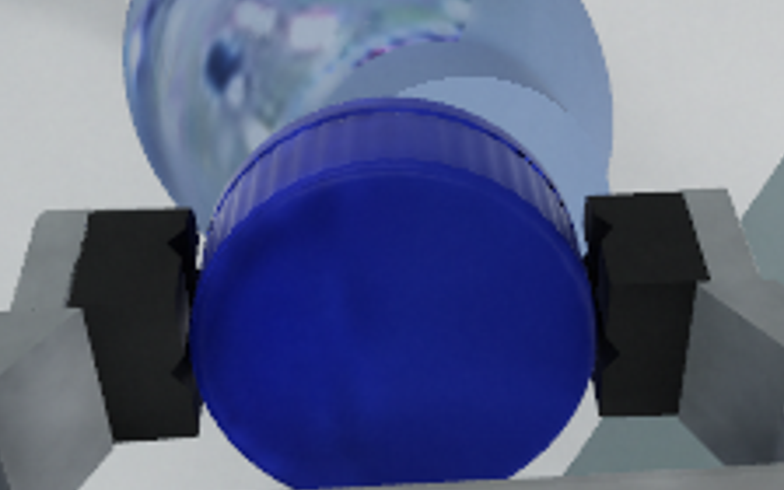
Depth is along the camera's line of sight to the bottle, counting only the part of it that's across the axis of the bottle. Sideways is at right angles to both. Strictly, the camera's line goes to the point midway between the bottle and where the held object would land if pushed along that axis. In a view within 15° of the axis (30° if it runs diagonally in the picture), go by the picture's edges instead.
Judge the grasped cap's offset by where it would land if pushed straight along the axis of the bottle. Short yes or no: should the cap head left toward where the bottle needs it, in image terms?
No
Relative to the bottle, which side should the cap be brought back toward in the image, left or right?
Right
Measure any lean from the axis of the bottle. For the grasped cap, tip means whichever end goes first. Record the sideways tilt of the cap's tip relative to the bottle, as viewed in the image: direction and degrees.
Right, 10°
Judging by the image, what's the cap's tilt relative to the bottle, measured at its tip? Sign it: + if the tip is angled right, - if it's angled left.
10°
